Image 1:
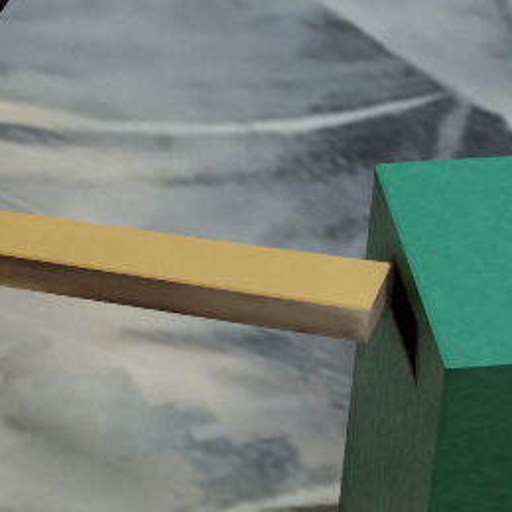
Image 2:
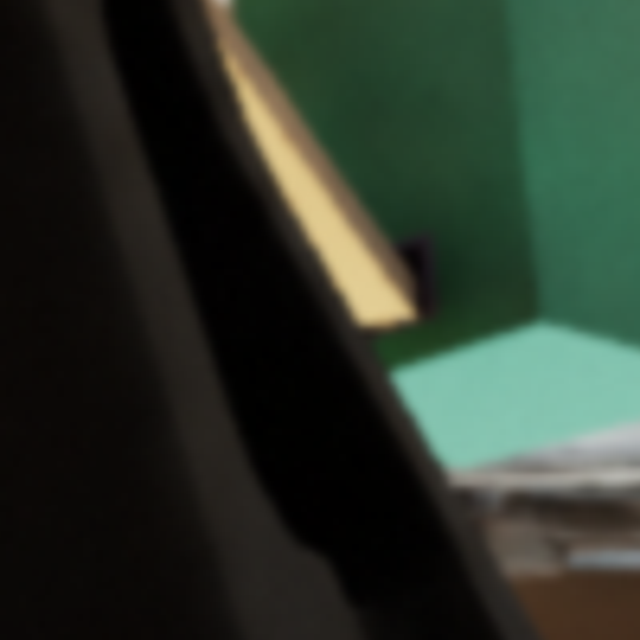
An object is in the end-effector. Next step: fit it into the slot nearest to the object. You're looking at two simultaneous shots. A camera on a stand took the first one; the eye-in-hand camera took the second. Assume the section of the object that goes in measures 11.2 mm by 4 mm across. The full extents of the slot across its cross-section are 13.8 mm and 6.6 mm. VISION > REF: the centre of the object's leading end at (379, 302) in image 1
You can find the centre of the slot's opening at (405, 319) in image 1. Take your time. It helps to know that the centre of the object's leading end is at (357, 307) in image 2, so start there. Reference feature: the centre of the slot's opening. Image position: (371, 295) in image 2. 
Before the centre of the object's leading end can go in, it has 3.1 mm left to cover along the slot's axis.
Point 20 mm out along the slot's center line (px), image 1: (240, 330)
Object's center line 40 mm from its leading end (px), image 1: (63, 258)
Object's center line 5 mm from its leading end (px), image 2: (340, 284)
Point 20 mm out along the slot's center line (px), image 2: (209, 251)
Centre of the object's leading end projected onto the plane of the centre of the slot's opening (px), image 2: (381, 313)
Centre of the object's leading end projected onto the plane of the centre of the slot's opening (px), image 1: (404, 300)
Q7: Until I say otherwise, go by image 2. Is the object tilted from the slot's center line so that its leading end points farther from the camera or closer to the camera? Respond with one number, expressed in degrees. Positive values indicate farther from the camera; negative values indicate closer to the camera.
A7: 23
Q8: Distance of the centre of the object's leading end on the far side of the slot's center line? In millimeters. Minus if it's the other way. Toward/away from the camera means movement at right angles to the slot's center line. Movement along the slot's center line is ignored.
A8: -1.9
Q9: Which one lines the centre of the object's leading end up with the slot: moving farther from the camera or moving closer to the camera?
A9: Farther
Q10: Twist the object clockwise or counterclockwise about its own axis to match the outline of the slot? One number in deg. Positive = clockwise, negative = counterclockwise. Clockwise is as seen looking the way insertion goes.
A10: 3
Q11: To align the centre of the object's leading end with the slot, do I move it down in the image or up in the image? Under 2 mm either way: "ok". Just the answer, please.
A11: ok
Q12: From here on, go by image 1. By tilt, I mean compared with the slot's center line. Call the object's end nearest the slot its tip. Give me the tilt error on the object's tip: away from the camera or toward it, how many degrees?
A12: Toward the camera, 27°
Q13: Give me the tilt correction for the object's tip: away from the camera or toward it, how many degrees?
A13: Away from the camera, 27°
